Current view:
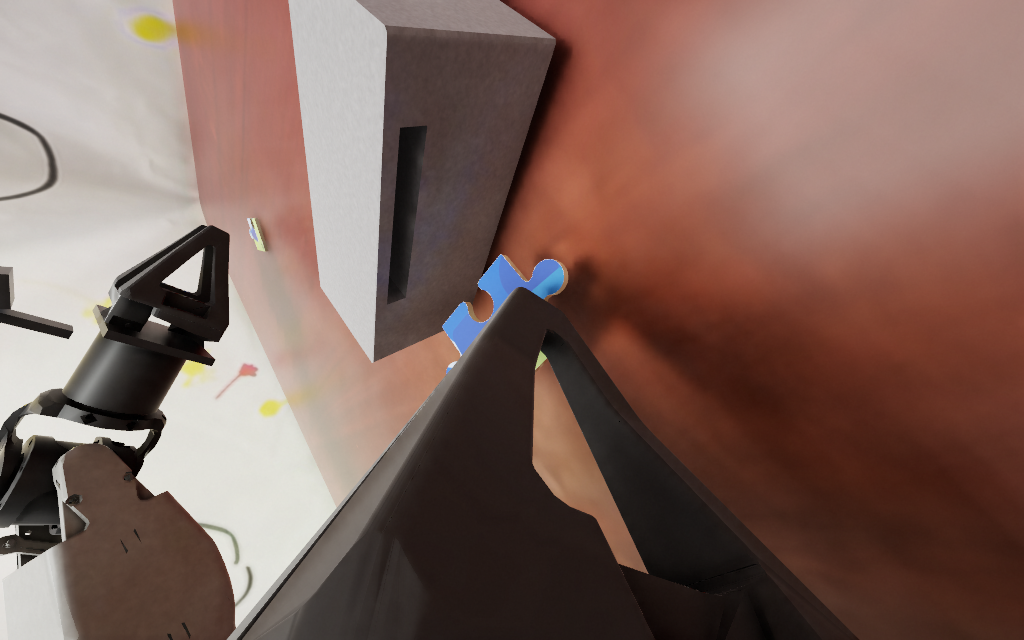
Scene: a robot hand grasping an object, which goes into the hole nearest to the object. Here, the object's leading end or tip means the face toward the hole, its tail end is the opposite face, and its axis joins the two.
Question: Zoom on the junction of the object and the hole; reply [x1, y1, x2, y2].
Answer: [250, 10, 610, 370]
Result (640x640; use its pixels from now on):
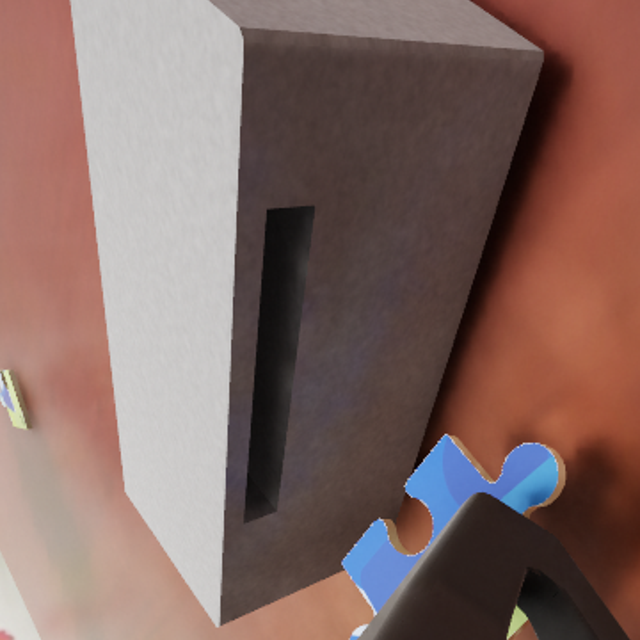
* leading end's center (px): (395, 501)
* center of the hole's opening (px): (272, 393)
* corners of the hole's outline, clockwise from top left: (266, 209), (315, 204), (277, 511), (243, 524)
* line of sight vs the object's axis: 63°
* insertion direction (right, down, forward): [-0.62, -0.70, 0.35]
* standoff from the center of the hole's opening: 14.2 mm
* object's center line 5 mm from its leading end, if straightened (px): (414, 523)
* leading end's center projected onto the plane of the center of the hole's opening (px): (345, 444)
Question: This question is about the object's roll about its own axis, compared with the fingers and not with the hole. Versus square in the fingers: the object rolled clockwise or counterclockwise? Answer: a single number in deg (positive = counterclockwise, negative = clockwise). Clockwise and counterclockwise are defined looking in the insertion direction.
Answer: -5
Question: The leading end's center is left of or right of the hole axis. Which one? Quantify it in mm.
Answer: 3.3 mm right
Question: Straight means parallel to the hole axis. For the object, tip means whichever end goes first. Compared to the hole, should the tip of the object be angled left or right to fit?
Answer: Left.
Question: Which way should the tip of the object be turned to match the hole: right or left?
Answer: Left
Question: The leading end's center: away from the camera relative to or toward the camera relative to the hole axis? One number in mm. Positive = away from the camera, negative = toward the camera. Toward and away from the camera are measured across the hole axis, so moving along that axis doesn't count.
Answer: +21.1
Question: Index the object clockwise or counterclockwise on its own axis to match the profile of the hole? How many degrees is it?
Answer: 27° counterclockwise
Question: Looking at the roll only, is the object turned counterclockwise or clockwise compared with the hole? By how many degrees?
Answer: 27° clockwise
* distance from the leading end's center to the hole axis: 21.4 mm
